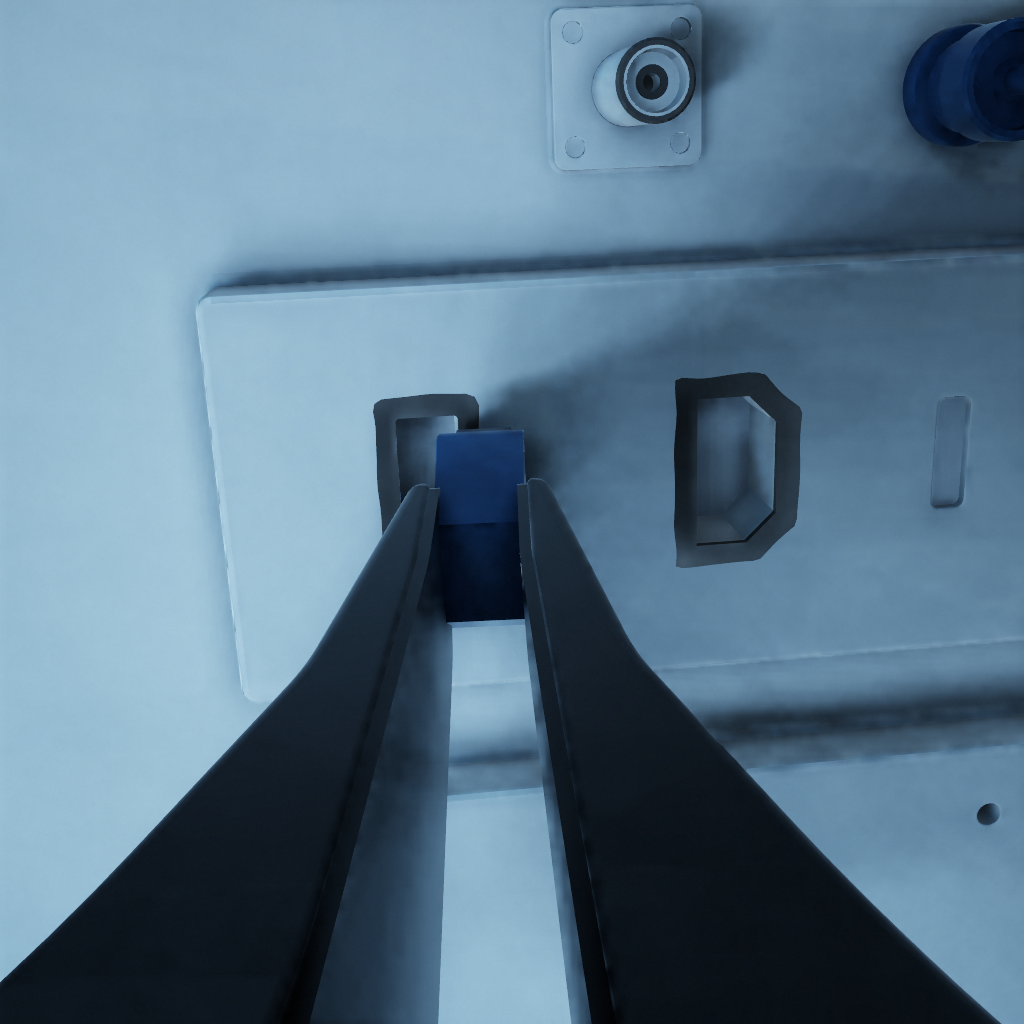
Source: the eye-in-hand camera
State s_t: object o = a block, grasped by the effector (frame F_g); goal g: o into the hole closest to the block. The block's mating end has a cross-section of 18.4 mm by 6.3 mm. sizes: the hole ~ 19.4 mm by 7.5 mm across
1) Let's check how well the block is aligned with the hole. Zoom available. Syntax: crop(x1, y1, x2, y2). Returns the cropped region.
crop(320, 360, 650, 690)
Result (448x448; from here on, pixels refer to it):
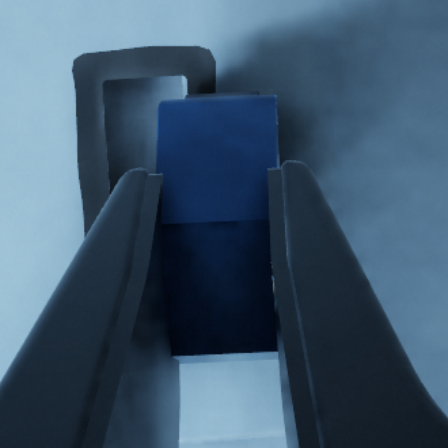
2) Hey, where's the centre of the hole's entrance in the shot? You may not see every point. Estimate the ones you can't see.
(151,185)
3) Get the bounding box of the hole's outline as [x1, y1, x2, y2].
[100, 74, 199, 292]
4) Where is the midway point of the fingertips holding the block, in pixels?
(211,196)
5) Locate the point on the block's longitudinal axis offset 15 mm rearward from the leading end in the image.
(223,244)
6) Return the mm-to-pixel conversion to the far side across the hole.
11.0
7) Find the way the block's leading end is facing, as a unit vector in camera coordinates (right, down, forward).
[0.00, -0.24, 0.97]
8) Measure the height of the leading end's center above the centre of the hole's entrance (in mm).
2.9
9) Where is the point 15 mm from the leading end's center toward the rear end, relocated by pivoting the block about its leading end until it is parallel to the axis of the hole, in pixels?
(244,254)
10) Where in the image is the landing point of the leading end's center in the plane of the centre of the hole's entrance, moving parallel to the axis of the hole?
(225,188)
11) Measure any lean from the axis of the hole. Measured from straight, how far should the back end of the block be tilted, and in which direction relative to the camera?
4°, away from the camera
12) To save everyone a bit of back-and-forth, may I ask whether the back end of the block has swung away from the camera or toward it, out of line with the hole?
Toward
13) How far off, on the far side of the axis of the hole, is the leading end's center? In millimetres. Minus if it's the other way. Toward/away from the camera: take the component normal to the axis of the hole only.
1.7
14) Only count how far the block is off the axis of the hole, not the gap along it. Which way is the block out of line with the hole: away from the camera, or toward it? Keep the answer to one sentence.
It is out of line away from the camera.
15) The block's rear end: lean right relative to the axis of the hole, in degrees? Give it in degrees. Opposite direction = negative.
-5
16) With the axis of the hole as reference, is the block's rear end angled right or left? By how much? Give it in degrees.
5° left
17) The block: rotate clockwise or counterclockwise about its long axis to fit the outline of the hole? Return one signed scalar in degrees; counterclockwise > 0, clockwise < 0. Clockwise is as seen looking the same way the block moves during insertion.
0
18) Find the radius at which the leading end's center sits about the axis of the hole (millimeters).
6.5
